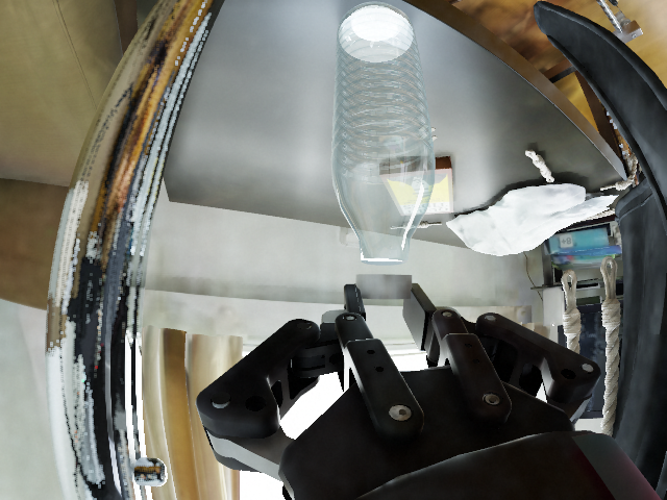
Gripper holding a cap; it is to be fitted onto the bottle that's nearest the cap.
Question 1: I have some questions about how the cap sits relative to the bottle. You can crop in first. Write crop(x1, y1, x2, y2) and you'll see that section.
crop(310, 210, 420, 320)
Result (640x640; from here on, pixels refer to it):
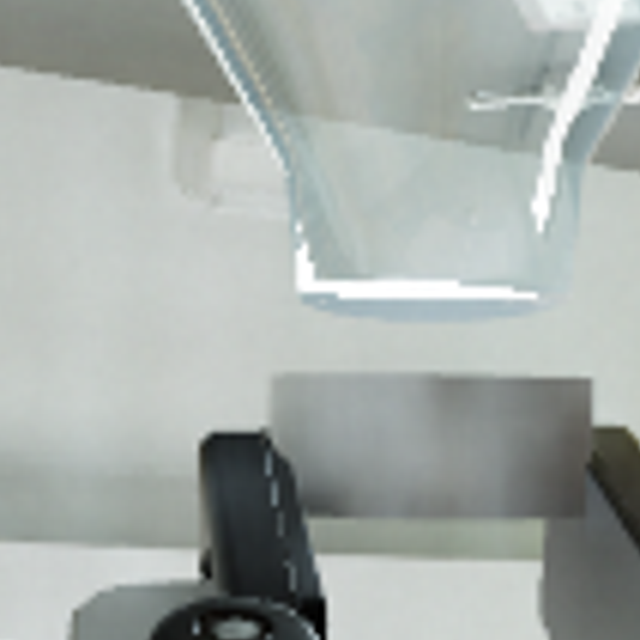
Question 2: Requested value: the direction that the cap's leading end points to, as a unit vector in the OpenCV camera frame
[0.02, -1.00, 0.10]
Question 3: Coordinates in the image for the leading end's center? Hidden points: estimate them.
(431, 377)
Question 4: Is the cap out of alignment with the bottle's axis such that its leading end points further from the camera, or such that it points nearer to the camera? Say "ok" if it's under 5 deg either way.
nearer
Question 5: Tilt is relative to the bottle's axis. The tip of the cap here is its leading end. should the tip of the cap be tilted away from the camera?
yes
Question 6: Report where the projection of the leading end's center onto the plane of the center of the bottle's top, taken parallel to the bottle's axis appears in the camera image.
(431, 299)
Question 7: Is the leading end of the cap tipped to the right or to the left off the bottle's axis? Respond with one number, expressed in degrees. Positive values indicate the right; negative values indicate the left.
1
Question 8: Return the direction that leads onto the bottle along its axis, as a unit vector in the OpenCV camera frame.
[0.03, -0.98, 0.22]
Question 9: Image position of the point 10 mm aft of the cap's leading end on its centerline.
(429, 489)
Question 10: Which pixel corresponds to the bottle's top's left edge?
(296, 299)
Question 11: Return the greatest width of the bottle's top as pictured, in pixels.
276 px
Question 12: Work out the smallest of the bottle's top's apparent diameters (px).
52 px
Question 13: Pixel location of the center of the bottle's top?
(435, 298)
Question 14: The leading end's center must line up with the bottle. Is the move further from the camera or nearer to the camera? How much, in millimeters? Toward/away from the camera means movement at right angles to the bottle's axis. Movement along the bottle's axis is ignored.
Unclear from this view: somewhere between 7.0 mm nearer and 6.0 mm further. A closer look or another angle would help.
